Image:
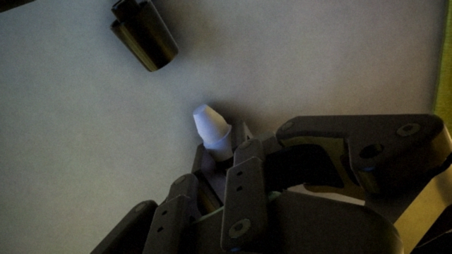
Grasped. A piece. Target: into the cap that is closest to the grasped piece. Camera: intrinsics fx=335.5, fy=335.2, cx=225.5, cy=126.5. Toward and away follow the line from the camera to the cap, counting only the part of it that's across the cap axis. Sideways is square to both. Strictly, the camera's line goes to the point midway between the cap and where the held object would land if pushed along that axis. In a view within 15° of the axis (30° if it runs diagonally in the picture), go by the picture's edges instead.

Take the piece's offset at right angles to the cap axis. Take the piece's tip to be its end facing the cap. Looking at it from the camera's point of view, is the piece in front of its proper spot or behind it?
behind
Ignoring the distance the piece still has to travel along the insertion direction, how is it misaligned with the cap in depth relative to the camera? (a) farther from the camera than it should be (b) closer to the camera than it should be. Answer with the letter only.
a
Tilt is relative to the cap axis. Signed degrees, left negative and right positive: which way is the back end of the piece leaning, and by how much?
-2°
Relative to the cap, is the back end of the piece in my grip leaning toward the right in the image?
No
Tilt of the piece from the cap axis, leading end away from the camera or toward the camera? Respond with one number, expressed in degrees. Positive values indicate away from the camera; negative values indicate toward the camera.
6
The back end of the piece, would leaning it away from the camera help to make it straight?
Yes
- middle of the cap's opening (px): (163, 59)
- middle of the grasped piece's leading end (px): (199, 109)
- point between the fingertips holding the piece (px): (229, 148)
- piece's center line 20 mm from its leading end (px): (220, 139)
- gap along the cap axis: 31 mm
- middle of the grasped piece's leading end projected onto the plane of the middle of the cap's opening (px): (161, 58)
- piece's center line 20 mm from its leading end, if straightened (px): (220, 137)
